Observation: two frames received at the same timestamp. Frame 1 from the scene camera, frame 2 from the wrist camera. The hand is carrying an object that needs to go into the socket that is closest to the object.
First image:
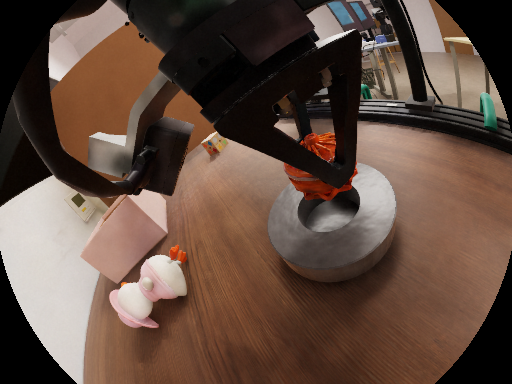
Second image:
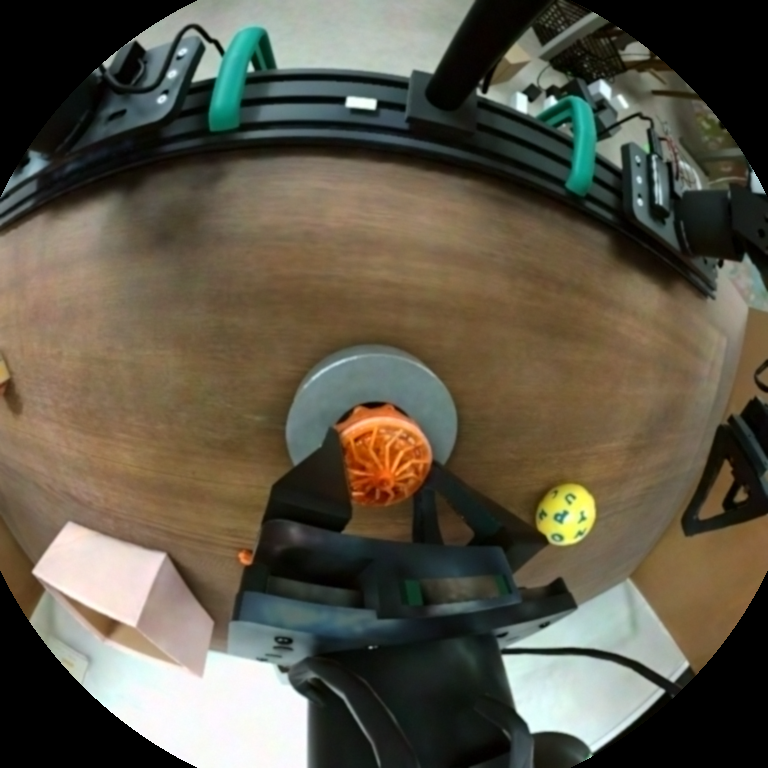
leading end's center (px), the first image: [326, 177]
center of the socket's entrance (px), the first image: [327, 203]
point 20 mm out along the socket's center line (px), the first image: [320, 185]
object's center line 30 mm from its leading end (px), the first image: [313, 144]
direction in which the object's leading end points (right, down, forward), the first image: [0.48, 0.71, 0.52]
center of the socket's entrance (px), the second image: [374, 440]
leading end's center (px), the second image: [374, 443]
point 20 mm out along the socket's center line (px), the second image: [378, 458]
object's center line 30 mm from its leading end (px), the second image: [382, 475]
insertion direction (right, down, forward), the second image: [-0.15, -0.34, 0.93]
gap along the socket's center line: 19 mm
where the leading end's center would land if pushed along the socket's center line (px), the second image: [371, 427]
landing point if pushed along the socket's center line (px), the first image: [332, 195]
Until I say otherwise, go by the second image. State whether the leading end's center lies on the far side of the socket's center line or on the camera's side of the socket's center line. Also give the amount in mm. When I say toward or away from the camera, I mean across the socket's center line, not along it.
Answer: camera's side, 9 mm
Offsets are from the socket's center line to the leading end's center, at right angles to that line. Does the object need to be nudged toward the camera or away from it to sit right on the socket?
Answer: Away from it
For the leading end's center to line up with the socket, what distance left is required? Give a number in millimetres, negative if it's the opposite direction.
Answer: 0
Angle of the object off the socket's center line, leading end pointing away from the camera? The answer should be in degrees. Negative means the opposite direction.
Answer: 1
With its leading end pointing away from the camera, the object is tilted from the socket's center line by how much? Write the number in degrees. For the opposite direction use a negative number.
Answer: 1
